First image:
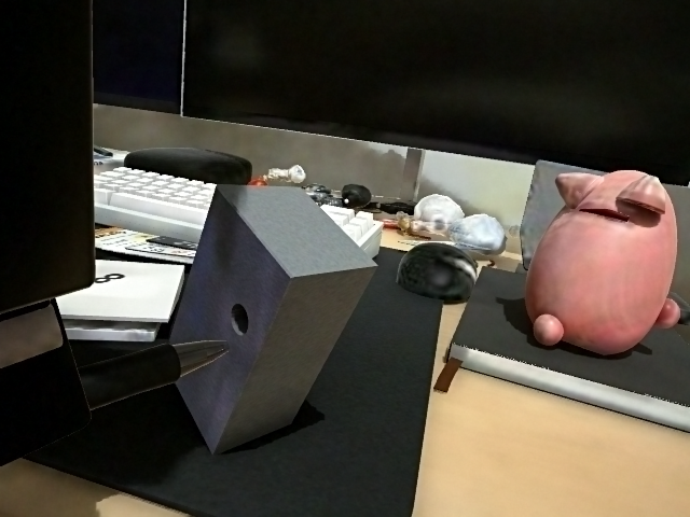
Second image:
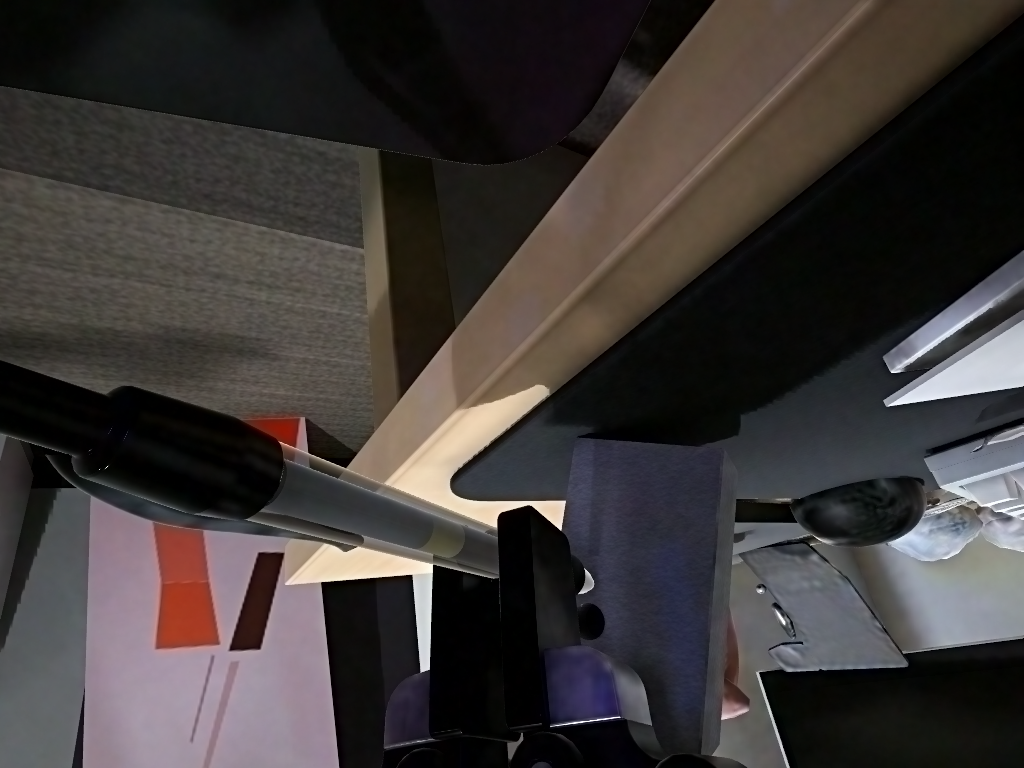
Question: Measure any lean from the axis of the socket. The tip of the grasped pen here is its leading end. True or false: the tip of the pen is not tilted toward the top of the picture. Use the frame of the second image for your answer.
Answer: True
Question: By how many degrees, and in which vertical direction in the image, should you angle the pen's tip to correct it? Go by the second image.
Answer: 4.3° up
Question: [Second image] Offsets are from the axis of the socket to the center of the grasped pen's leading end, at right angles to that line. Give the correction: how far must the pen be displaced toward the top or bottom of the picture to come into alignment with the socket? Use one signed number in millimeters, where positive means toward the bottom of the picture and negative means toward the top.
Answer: +10.1 mm
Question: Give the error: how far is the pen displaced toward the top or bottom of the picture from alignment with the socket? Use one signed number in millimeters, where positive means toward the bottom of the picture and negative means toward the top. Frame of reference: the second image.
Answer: -10.1 mm
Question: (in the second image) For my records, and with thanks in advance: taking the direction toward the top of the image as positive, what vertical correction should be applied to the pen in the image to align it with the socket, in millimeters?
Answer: -10.1 mm
